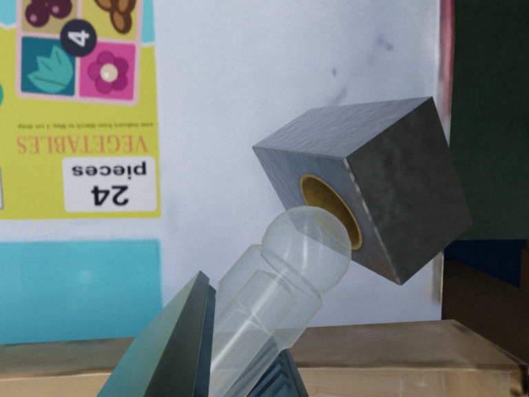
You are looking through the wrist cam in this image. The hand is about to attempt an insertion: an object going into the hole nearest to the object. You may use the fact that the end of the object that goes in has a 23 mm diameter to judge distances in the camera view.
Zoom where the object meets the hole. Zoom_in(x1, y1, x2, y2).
zoom_in(140, 87, 450, 397)
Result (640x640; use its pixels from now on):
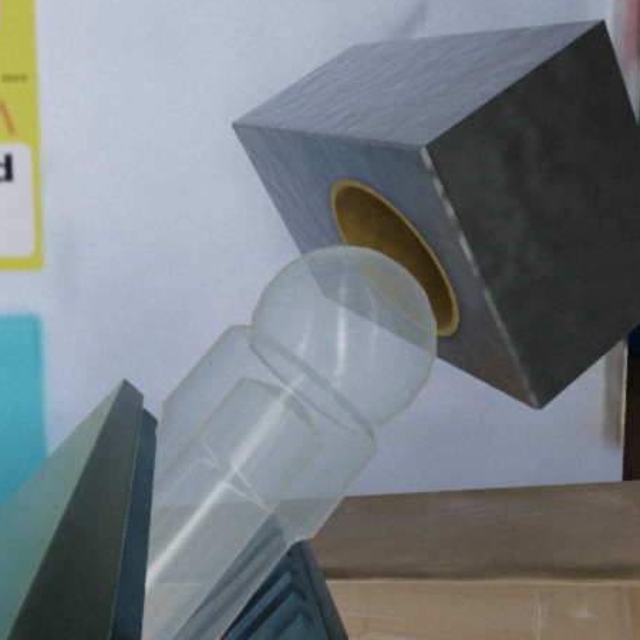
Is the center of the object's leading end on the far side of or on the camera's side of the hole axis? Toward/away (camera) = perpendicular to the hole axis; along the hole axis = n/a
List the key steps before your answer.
Leading end at [397, 270], hole at [390, 258]
Gap along the axis ≈ 2.2 mm
Pushed straight in, it lands at [410, 260]
Its miss has a component of 14.6 px towards the camera
Scale that way ≈ 2.74 px/mm
Offset = 14.6 / 2.74 = 5.3 mm
Answer: Camera's side
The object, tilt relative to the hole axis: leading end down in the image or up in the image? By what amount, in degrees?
13 degrees up
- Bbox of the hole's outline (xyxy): [335, 186, 452, 329]
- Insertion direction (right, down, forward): [0.80, -0.55, 0.24]
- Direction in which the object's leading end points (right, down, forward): [0.65, -0.72, 0.25]
